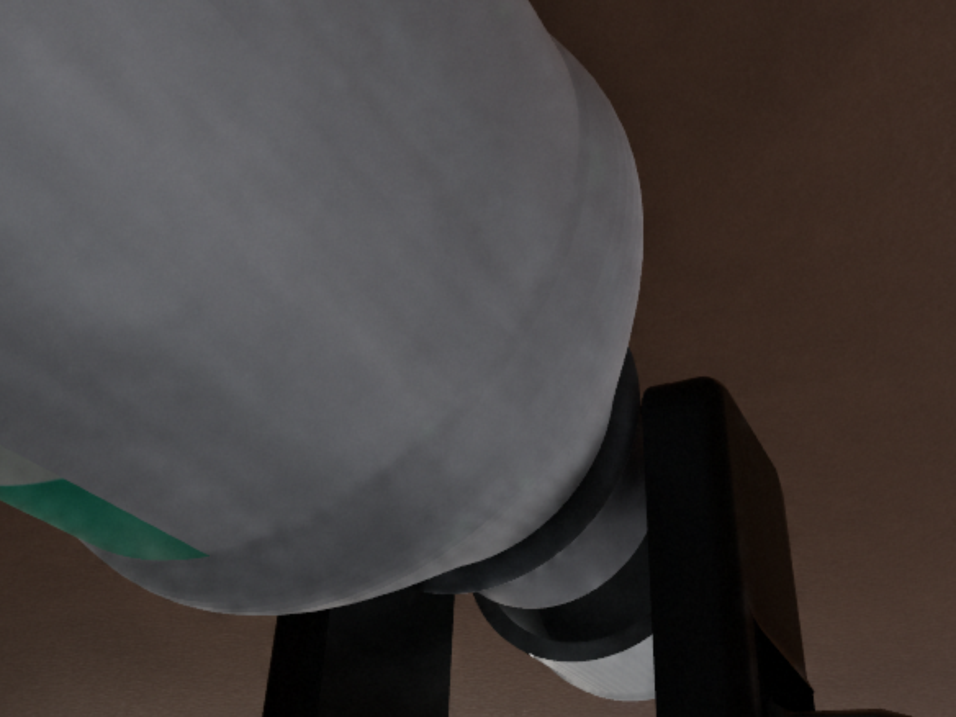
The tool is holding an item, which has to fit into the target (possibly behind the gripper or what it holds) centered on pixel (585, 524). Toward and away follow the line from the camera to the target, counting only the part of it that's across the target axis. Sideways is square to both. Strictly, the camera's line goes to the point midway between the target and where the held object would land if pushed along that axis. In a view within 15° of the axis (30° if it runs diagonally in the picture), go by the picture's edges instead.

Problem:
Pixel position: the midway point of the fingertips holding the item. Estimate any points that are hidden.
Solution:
(522, 455)

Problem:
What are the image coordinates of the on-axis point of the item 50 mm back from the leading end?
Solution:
(213, 182)

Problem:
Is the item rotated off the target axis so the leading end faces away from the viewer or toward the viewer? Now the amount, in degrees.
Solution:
0°

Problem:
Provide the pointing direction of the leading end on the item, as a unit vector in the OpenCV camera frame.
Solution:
[0.46, 0.50, 0.73]

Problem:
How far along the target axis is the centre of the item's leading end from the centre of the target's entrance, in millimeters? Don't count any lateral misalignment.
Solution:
11 mm

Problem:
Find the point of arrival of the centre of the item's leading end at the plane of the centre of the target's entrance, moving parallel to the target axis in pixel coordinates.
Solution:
(596, 535)

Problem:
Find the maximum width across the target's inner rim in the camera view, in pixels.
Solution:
237 px

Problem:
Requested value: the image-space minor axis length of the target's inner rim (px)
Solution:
199 px

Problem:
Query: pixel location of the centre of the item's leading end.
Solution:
(550, 494)
